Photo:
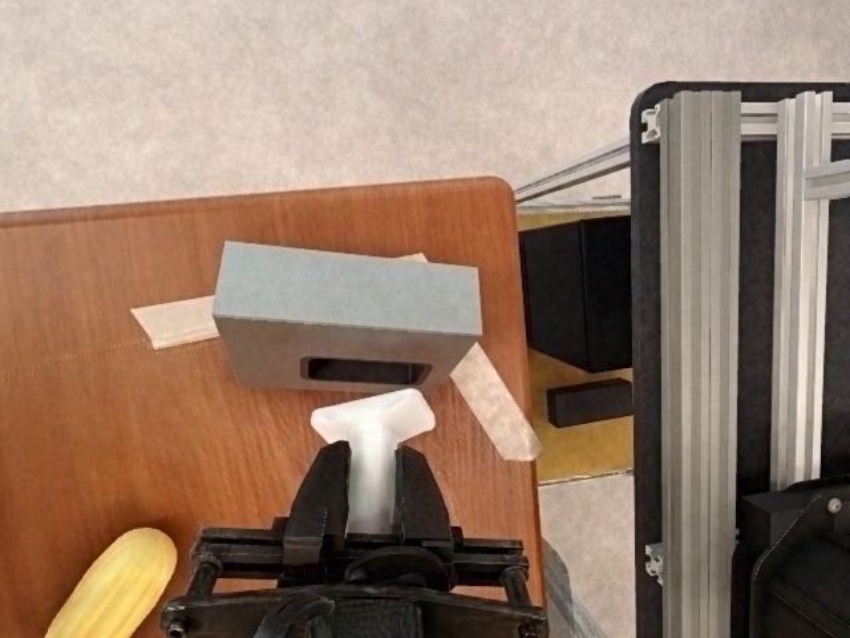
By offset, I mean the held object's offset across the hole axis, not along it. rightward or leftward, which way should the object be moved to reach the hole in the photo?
leftward
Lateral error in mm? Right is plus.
4.2 mm
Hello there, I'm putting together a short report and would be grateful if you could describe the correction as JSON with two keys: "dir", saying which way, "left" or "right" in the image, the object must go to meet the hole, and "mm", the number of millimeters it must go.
{"dir": "left", "mm": 4.2}
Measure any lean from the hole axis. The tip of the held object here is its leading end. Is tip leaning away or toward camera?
away
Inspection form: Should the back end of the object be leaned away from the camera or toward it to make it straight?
The back end should be leaned 18° away from the camera.
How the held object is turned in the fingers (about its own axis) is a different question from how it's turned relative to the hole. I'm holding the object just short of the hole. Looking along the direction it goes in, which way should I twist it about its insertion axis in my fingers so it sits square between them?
Clockwise
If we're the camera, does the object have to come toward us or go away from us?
away from us
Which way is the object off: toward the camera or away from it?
Toward the camera, 7.0 mm.
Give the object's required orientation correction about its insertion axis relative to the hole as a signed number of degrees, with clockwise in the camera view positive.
31°
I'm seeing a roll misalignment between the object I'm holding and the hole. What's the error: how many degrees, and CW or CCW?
31° CCW
